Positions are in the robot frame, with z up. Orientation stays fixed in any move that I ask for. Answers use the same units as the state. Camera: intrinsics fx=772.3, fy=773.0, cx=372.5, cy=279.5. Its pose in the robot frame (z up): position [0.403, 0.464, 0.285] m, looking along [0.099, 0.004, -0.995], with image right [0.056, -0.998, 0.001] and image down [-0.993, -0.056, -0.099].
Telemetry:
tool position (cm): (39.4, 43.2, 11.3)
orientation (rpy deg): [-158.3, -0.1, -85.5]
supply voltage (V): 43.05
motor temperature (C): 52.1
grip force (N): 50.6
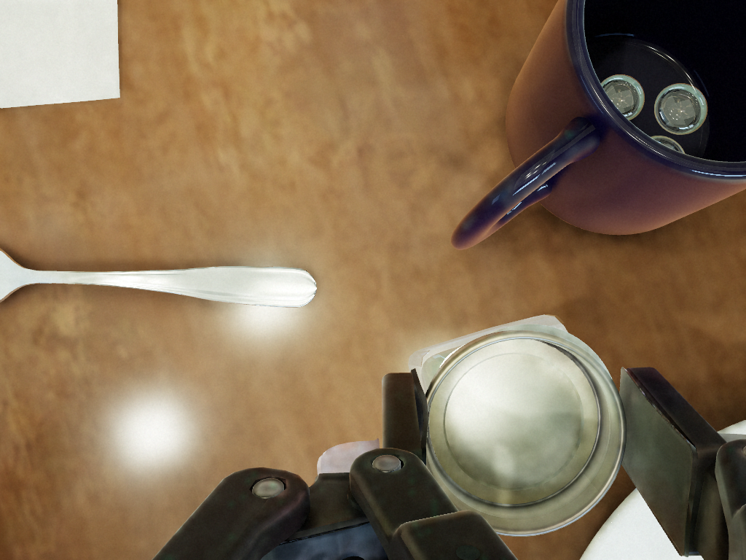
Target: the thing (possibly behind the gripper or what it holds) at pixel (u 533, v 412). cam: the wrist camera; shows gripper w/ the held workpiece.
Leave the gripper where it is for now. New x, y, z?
(39.4, 43.2, 11.3)

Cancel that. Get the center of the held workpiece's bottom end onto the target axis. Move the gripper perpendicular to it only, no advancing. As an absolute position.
(39.6, 42.6, 11.3)

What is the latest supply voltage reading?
43.05 V
